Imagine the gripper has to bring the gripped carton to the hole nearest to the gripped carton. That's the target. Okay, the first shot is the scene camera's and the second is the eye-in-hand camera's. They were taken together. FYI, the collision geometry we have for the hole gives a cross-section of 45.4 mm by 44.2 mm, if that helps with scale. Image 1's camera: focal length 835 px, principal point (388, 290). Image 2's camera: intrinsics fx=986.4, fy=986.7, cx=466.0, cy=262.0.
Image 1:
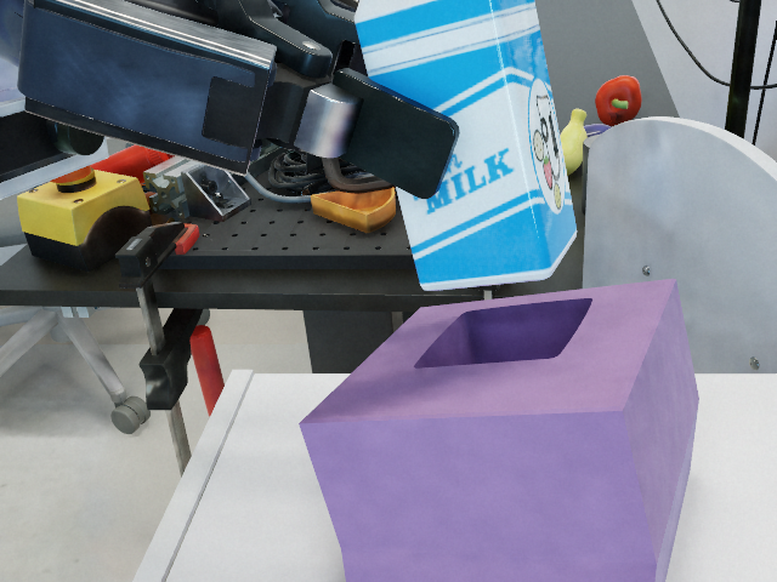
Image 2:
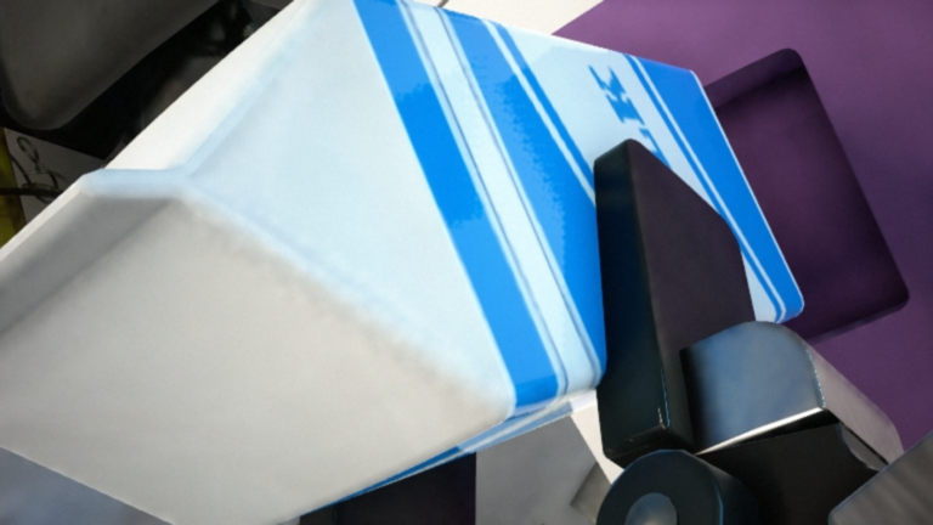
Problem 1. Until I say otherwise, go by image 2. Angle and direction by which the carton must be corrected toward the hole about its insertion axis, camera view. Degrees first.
2° clockwise
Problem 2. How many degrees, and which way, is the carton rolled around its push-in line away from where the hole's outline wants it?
2° counterclockwise.
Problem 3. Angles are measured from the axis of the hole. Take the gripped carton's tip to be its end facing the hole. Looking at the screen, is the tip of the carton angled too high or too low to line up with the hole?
Too low
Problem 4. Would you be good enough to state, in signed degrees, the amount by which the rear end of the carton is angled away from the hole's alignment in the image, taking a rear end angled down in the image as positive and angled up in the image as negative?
-2°
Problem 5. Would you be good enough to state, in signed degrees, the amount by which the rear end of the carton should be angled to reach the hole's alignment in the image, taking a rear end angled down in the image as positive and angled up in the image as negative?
+2°
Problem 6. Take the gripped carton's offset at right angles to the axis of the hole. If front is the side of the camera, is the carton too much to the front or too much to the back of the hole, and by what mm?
Too much to the back, 6.0 mm.
